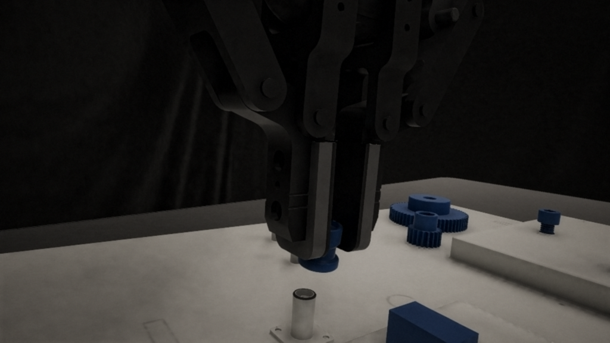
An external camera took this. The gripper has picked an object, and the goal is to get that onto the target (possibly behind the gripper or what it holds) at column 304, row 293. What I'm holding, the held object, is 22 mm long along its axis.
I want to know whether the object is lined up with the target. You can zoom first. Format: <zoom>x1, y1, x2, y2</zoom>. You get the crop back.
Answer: <zoom>280, 220, 380, 320</zoom>
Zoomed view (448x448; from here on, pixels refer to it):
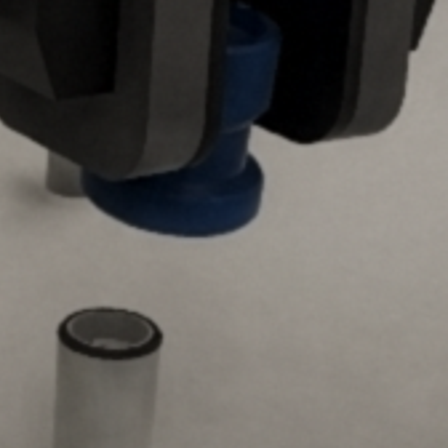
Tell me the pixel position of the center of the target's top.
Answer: (110, 328)
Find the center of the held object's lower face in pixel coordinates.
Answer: (169, 197)
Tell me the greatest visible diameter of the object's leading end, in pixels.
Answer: 182 px
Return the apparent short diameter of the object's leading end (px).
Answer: 77 px
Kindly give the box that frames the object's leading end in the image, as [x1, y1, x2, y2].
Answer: [78, 158, 259, 240]
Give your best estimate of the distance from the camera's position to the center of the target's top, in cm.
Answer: 14.6 cm
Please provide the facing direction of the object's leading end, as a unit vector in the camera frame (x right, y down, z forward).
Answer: [-0.13, 0.97, 0.20]
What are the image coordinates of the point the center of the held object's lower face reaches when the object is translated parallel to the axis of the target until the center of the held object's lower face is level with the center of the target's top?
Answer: (159, 333)
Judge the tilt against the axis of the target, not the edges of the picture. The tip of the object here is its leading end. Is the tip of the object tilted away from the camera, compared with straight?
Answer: Yes
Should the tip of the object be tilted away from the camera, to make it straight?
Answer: No
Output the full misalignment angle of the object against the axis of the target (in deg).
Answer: 5.6 deg
